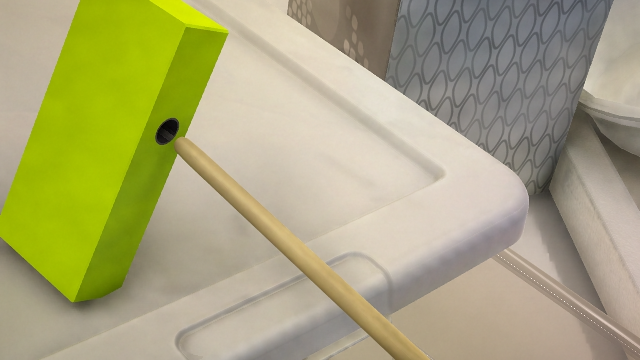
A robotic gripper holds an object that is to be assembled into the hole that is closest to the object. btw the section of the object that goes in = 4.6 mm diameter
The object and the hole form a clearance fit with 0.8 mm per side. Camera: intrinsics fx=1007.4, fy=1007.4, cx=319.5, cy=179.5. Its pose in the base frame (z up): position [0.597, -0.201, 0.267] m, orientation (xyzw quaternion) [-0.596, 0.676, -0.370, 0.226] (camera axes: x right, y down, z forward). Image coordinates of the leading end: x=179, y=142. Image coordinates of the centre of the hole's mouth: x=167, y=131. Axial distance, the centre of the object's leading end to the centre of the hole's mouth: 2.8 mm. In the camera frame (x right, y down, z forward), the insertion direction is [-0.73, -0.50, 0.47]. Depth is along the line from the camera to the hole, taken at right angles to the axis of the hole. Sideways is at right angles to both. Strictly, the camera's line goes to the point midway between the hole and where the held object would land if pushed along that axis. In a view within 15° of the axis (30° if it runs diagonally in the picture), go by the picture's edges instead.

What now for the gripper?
Tilt the object's rear end 6° up in the image, pivoting on its leading end. Shift the object 2.3 mm toward the camera. Then slide it straight in.
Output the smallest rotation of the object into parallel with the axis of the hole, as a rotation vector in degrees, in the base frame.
[-3, 4, 3]
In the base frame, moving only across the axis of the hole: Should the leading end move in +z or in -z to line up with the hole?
+z
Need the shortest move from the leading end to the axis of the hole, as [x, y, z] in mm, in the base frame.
[-0.7, 1.0, 2.0]
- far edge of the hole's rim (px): x=173, y=136
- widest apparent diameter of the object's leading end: 18 px
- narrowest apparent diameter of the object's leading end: 10 px
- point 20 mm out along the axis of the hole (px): x=226, y=175
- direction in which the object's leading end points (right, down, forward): [-0.68, -0.59, 0.44]
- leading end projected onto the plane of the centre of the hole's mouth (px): x=171, y=136
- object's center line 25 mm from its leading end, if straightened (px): x=254, y=197
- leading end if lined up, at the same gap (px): x=175, y=137
